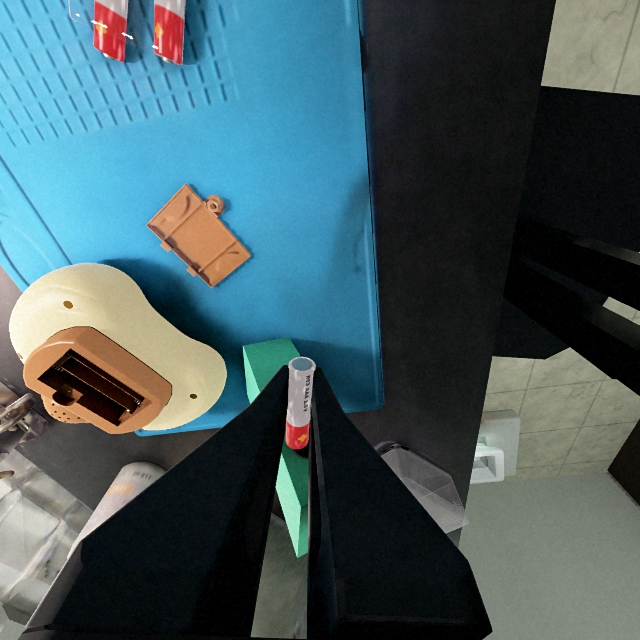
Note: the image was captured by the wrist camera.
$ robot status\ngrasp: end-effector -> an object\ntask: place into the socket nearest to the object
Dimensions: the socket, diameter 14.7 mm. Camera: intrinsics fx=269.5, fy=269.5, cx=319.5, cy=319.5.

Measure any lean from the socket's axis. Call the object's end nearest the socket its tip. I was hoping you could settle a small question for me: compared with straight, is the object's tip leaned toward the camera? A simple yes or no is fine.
Yes

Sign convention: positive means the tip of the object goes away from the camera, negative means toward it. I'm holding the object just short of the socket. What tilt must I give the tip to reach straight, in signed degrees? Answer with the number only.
3

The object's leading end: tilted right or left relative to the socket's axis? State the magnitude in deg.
Left, 1°

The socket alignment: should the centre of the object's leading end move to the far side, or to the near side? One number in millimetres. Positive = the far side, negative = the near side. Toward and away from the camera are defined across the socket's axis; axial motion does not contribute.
0.1

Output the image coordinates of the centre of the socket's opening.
(308, 442)

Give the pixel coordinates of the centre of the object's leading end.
(296, 441)

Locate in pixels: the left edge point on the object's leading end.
(285, 440)

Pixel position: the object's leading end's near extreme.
(296, 451)

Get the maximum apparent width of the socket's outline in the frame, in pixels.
32 px

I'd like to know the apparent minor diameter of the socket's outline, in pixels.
29 px

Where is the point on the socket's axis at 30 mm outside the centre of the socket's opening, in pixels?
(312, 396)

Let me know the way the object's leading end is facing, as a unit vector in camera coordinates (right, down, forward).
[-0.09, 0.88, 0.46]

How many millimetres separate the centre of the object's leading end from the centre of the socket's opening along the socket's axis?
0.5 mm

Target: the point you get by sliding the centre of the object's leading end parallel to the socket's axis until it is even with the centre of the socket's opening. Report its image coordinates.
(296, 442)

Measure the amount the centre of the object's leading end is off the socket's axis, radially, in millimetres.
5.4 mm
